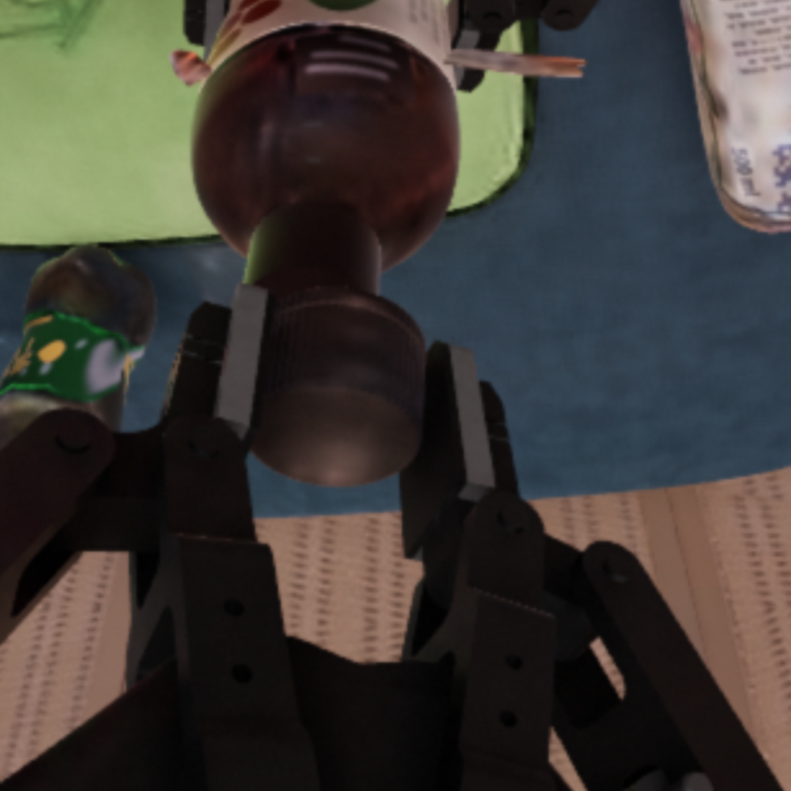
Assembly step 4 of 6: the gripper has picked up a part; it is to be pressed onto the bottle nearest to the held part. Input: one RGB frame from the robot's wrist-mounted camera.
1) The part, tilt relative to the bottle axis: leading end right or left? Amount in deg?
Right, 1 deg
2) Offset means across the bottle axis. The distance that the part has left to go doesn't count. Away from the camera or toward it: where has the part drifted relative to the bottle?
Toward it
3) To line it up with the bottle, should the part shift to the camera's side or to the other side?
the other side
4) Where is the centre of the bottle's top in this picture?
(307, 319)
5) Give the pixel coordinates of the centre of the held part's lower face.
(339, 344)
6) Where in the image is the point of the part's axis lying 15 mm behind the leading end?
(333, 407)
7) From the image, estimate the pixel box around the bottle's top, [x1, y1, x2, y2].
[238, 269, 378, 363]
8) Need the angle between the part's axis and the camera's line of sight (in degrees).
49 deg
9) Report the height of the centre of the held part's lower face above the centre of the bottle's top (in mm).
8.2 mm
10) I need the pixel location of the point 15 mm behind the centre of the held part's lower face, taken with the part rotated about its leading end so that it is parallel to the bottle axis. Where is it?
(334, 407)
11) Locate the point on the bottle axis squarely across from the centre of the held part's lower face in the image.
(304, 350)
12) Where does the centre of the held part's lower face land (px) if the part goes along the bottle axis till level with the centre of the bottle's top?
(342, 313)
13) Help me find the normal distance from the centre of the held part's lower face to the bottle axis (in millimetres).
7.1 mm
